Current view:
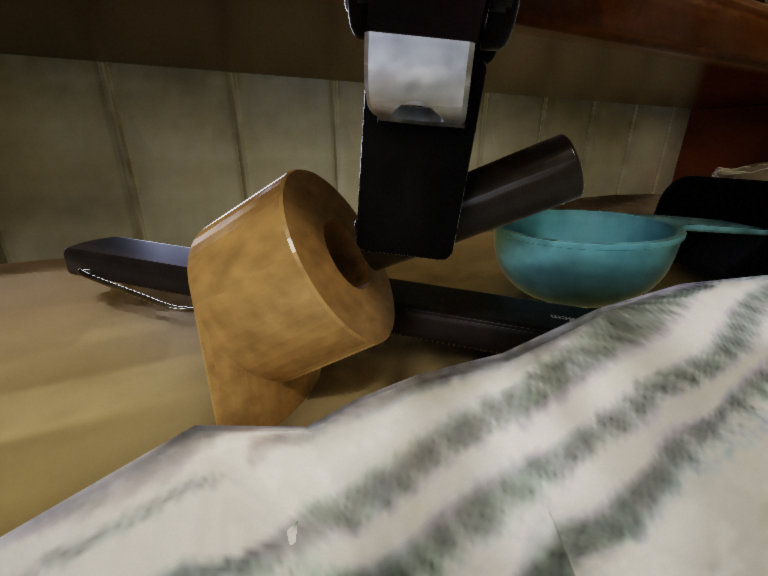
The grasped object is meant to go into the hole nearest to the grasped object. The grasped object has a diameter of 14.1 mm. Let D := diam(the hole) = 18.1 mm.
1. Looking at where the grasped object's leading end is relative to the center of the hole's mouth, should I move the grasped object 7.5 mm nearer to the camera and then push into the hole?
No. Tilt the grasped object's rear end 6.3° toward the top of the picture and 2.6° nearer to the camera, pivoting on its leading end. Then make that move, and guide it straight in.

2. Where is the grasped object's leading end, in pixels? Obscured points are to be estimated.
(364, 246)

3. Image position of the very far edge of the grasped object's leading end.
(370, 242)

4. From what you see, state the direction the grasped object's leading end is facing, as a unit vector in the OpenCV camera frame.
[-0.91, 0.32, 0.28]

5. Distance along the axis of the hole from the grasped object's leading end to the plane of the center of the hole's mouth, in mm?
1.9 mm

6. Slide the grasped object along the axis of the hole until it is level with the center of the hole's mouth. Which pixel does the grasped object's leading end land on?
(358, 249)

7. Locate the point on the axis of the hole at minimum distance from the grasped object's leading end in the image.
(354, 250)
